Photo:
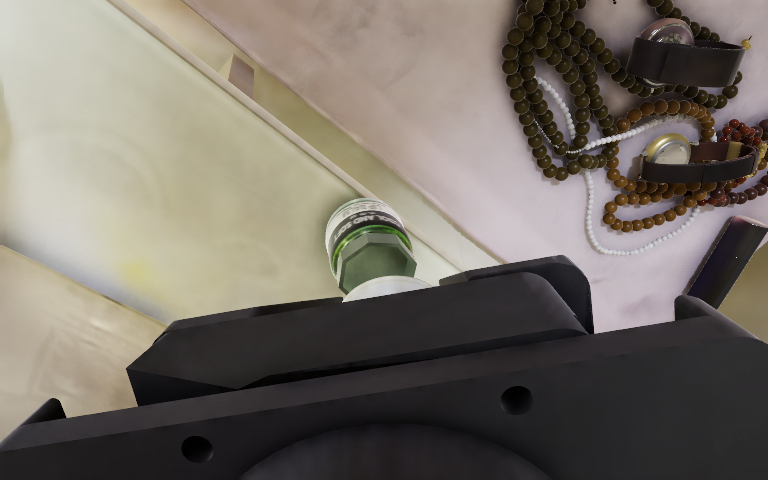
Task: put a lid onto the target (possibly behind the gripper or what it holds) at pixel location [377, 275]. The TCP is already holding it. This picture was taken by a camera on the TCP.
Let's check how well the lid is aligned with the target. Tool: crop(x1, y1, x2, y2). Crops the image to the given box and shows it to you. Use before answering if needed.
crop(280, 180, 500, 400)
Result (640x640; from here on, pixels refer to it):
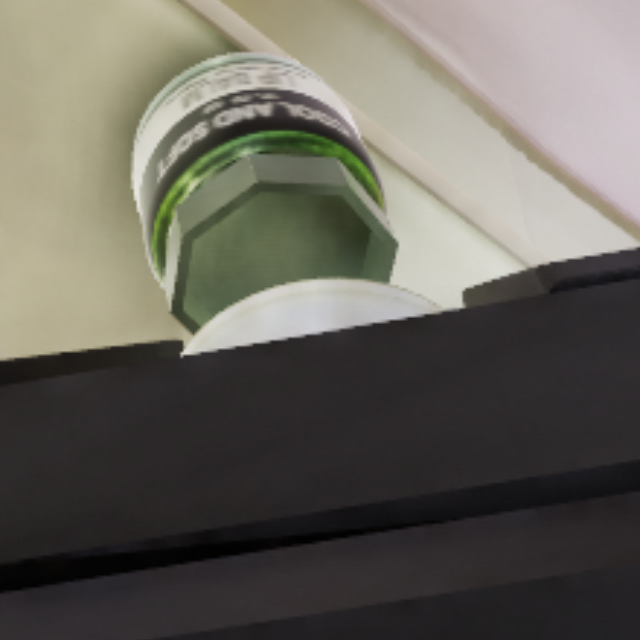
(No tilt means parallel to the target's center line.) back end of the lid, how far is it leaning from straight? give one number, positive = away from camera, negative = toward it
+5°
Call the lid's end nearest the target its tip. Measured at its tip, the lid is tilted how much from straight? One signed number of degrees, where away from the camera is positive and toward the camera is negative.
-5°
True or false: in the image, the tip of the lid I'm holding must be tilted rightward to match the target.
False
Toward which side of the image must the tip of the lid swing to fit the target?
Left
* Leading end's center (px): (326, 393)
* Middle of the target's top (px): (284, 278)
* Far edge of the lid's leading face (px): (362, 491)
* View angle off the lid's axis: 47°
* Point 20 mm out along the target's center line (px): (321, 386)
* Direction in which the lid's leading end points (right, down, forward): [-0.06, -0.62, 0.78]
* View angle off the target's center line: 36°
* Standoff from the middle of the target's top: 22 mm
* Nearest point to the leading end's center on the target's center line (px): (324, 395)
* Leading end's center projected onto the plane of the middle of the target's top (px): (287, 275)
